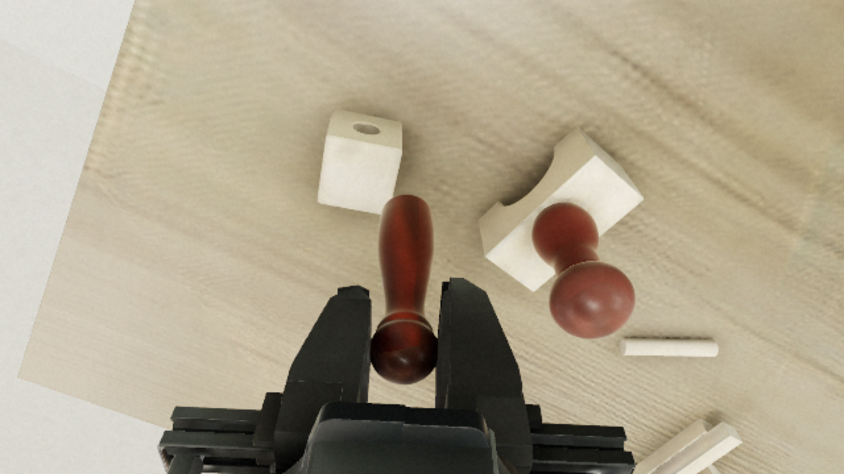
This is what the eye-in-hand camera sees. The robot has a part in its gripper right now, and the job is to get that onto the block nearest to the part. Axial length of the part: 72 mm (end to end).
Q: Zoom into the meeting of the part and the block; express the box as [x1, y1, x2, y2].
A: [250, 100, 510, 360]
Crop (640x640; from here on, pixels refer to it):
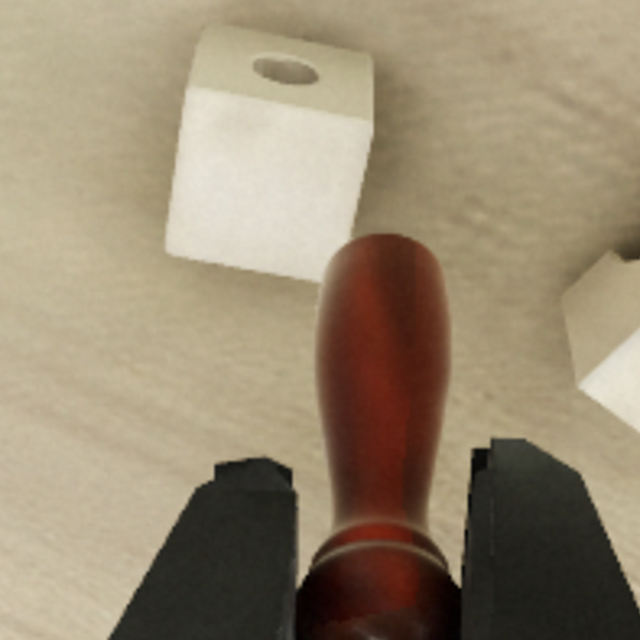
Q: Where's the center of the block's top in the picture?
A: [265, 192]
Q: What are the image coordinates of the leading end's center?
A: [384, 281]
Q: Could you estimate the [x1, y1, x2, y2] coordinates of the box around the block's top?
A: [162, 87, 374, 289]
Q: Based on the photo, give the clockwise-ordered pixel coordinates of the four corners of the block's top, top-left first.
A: [185, 87], [374, 125], [339, 289], [162, 257]
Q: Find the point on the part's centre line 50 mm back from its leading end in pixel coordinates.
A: [380, 530]
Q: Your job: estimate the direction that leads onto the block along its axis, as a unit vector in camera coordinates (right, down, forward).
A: [-0.01, -0.54, 0.84]
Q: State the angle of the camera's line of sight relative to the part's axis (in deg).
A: 35°
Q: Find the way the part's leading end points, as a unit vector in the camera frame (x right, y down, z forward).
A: [-0.01, -0.61, 0.79]
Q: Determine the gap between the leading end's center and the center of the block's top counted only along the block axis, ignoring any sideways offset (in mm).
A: 20 mm
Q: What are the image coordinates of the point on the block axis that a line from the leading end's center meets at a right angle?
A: [253, 255]
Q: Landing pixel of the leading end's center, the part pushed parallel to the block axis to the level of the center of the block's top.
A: [386, 218]
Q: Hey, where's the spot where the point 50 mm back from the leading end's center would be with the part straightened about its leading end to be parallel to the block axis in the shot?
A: [377, 501]
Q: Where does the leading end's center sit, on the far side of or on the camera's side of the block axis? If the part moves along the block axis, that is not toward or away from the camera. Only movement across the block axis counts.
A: far side
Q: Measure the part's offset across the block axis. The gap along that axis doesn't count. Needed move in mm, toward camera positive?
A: 2 mm
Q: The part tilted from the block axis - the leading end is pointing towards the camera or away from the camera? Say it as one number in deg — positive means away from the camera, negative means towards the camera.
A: -5
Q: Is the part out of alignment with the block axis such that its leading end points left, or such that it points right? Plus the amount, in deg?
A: left, 1°
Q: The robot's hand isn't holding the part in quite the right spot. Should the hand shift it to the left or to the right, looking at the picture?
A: It should shift it to the left.
